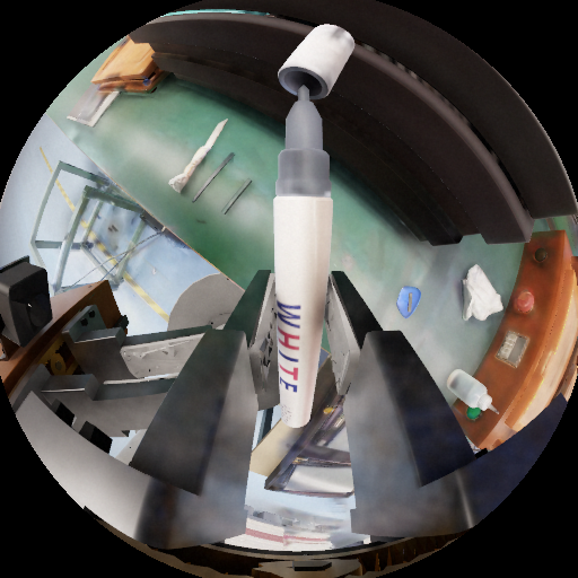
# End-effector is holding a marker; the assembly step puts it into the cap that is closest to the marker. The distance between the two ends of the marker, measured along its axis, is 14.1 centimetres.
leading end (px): x=303, y=85
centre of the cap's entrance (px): x=302, y=84
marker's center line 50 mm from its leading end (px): x=302, y=251
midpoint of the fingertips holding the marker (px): x=300, y=291
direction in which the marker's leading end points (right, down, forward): [0.00, -0.89, -0.45]
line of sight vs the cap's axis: 51.3°
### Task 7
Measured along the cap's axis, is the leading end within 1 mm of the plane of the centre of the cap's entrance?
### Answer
yes
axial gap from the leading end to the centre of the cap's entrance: 0.3 mm
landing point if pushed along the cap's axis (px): x=304, y=84
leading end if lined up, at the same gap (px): x=302, y=84
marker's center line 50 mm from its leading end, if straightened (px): x=228, y=244
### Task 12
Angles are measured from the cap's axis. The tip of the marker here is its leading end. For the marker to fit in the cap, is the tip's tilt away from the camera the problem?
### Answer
No
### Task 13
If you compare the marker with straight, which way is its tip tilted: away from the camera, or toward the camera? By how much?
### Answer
Toward the camera, 5.7 degrees
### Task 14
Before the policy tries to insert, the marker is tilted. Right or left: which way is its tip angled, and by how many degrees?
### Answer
Left, 24.2 degrees
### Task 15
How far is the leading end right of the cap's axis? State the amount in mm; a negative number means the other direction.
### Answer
0.4
